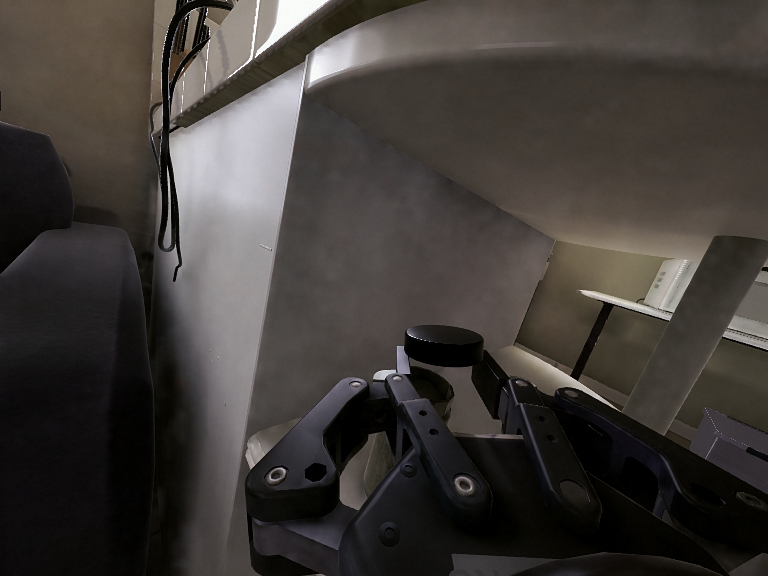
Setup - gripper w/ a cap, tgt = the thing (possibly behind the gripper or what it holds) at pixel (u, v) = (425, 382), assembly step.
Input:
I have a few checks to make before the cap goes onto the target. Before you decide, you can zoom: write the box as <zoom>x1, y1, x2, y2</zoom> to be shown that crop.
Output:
<zoom>370, 290, 530, 450</zoom>
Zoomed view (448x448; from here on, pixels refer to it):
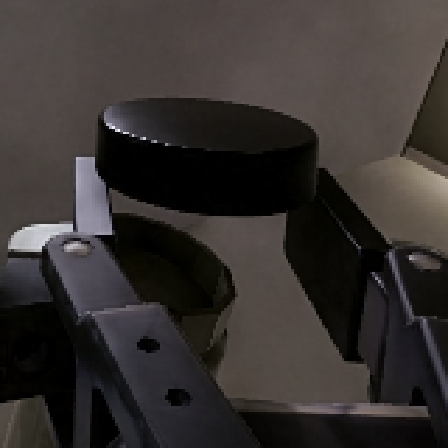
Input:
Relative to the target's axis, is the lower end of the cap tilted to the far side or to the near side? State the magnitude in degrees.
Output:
near side, 4 degrees
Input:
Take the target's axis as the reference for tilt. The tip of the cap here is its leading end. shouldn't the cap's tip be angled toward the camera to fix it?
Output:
no
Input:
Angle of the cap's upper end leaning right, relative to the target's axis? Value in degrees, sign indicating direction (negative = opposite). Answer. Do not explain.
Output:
-14
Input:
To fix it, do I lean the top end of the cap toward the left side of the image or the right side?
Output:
Right side
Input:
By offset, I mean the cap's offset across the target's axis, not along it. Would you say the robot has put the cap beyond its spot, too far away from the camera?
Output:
No
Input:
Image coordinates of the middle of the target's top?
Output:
x=154, y=259
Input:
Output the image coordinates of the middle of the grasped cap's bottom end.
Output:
x=202, y=176
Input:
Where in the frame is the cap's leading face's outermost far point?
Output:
x=211, y=147
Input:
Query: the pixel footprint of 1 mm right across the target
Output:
4.5
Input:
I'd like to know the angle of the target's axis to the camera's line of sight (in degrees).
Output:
61 degrees
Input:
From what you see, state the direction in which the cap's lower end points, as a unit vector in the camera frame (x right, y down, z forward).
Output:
[-0.04, 1.00, 0.09]
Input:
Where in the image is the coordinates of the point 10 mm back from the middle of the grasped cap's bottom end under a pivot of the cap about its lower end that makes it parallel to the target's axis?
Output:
x=216, y=133
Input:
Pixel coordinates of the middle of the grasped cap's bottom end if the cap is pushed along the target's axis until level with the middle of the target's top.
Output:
x=165, y=286
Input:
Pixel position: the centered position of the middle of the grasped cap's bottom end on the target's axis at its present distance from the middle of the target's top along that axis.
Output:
x=188, y=154
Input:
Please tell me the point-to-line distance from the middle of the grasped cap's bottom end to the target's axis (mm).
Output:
10 mm
